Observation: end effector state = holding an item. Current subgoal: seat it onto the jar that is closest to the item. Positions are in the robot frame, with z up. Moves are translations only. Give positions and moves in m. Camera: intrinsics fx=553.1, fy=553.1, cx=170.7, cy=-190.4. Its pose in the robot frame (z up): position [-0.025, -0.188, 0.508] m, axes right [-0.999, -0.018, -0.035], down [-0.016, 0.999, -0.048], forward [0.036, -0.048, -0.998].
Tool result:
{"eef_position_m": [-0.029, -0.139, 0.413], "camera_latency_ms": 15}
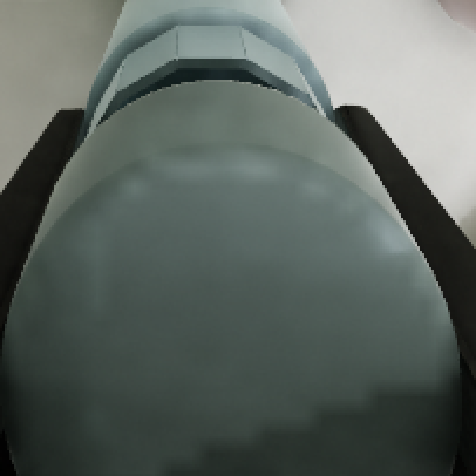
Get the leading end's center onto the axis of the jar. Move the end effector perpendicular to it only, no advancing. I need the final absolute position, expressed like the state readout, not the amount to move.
[-0.029, -0.141, 0.413]
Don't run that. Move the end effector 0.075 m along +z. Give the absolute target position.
[-0.029, -0.139, 0.488]
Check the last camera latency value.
15 ms
